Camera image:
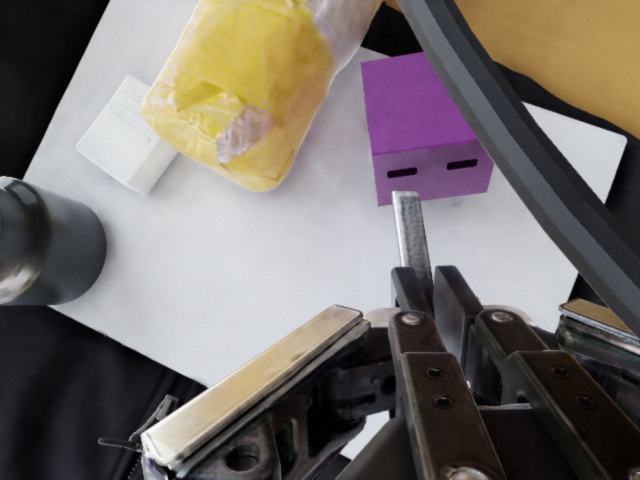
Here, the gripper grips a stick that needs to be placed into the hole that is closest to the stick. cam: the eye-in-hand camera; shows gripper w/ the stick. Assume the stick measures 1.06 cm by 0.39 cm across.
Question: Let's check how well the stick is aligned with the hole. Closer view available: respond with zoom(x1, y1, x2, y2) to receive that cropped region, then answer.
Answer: zoom(310, 150, 470, 310)
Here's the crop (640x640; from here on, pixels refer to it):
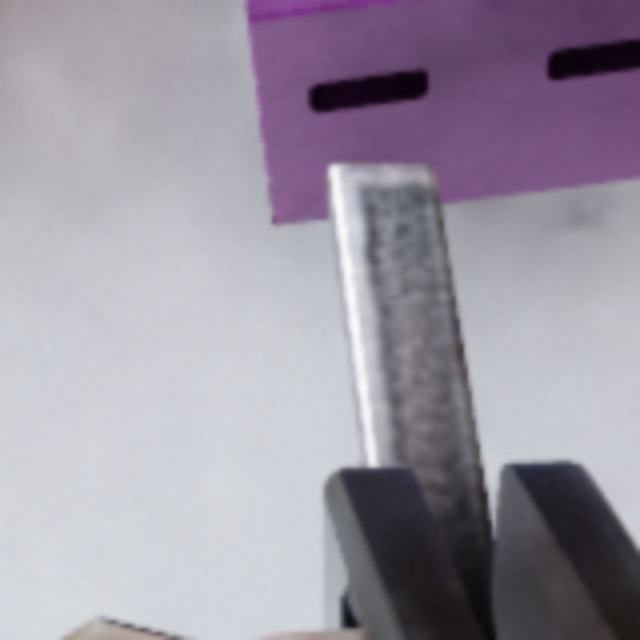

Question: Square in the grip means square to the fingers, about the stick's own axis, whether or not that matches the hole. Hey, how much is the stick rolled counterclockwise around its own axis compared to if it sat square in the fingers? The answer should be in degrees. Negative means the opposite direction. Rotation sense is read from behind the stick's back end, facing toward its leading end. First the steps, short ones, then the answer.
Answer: Across its leading end, its midline runs from [325, 169] to [431, 169]
Square in the fingers, that would run from [325, 172] to [432, 166]
So it's rolled about 5° clockwise
=> -5

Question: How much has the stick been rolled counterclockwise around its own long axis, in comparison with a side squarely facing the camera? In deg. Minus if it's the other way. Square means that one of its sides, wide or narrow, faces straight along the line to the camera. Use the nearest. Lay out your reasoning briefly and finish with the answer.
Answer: Across its leading end, its midline runs from [325, 169] to [431, 169]
Square to the camera, that would run from [325, 177] to [433, 160]
So it's rolled about 16° clockwise
=> -16

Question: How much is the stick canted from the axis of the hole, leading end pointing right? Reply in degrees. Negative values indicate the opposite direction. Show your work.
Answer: Leading end at [378, 169]
30 mm back along its center line: [418, 446]
If it were straight, that would be at [422, 446]
The difference has a component of 3.4 px left
At about 11.11 px/mm, that's 3.4 / 11.11 = 0.3 mm
Its back end leans asin(0.3 / 30) = 1° that way, so its leading end points right
=> 1

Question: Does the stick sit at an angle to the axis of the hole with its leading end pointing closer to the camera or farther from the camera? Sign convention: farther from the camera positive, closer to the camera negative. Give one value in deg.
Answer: 0

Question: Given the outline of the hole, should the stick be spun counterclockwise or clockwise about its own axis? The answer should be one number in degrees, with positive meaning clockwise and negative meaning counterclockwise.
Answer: -13

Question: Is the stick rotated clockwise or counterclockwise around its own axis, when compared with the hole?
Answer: Clockwise

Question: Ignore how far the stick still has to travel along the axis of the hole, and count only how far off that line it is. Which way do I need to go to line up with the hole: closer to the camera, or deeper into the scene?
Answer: Deeper into the scene.

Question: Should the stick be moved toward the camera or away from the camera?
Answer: away from the camera
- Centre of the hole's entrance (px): [368, 91]
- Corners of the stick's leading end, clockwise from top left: [329, 159], [436, 158], [427, 179], [322, 180]
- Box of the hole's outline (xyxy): [307, 68, 428, 114]
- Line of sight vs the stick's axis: 58°
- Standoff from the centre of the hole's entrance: 10.7 mm
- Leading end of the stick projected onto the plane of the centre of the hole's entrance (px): [365, 80]
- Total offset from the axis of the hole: 2.1 mm
